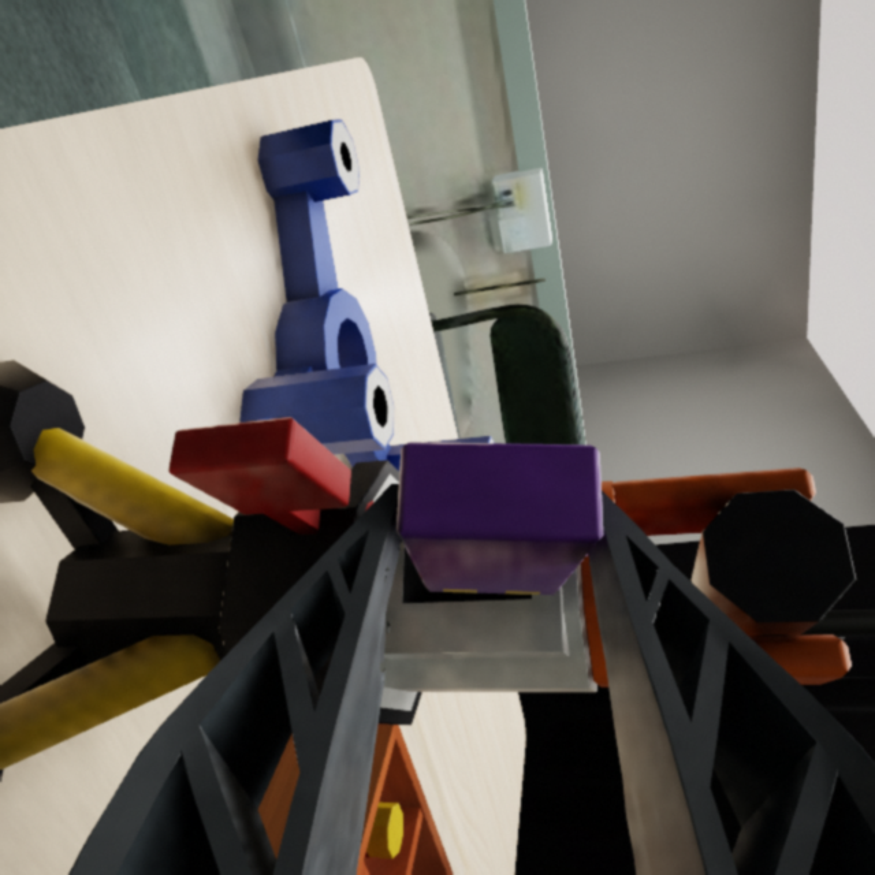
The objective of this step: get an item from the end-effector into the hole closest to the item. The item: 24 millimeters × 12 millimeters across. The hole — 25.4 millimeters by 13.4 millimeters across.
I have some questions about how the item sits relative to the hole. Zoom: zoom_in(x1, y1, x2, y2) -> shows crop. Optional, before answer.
zoom_in(250, 300, 700, 750)
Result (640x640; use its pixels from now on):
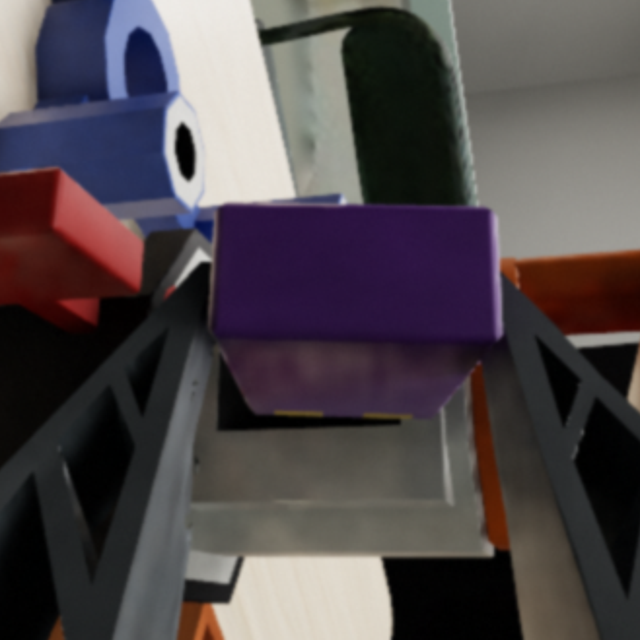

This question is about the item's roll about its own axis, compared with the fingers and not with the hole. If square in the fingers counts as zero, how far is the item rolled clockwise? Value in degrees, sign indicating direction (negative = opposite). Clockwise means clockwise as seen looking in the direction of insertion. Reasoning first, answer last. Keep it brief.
Across its leading end, its midline runs from (250, 368) to (437, 373)
Square in the fingers, that would run from (250, 368) to (437, 372)
So it's rolled about 0°
=> 0

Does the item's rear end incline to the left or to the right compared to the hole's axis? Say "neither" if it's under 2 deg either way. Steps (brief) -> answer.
Leading end at (343, 370)
30 mm back along its center line: (348, 319)
If it were straight, that would be at (281, 305)
The difference has a component of 65.5 px to the right
At about 9.63 px/mm, that's 65.5 / 9.63 = 6.8 mm
Its rear end leans asin(6.8 / 30) = 13° that way, so its leading end points to the left
=> right

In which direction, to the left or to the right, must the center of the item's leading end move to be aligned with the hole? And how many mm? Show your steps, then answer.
Leading end at (343, 370), hole at (306, 378)
Gap along the axis ≈ 4.8 mm
Pushed straight in, it lands at (350, 378)
Its miss has a component of 44.5 px to the right
Scale that way ≈ 7.3 px/mm
Offset = 44.5 / 7.3 = 6.1 mm
=> left, 6.1 mm

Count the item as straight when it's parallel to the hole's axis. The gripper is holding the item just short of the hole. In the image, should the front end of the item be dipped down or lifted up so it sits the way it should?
down
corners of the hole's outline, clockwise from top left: (219, 335), (398, 325), (402, 426), (215, 432)
